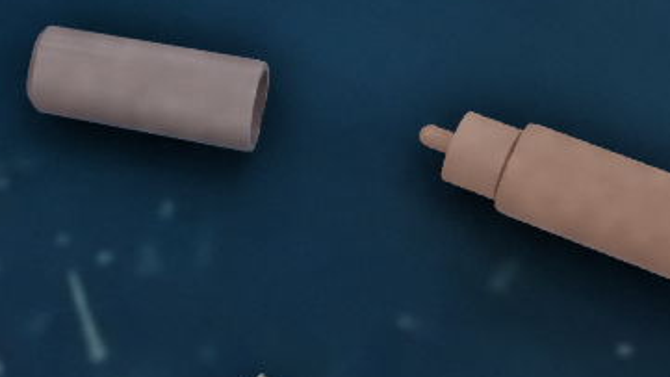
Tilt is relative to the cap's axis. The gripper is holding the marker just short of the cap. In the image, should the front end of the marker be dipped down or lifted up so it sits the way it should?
down
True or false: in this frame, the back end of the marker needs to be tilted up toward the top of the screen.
True
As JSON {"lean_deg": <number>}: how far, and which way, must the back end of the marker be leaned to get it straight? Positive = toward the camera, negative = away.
{"lean_deg": -11}
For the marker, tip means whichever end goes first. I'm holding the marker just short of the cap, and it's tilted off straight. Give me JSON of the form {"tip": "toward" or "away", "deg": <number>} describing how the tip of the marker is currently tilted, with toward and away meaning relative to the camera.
{"tip": "away", "deg": 11}
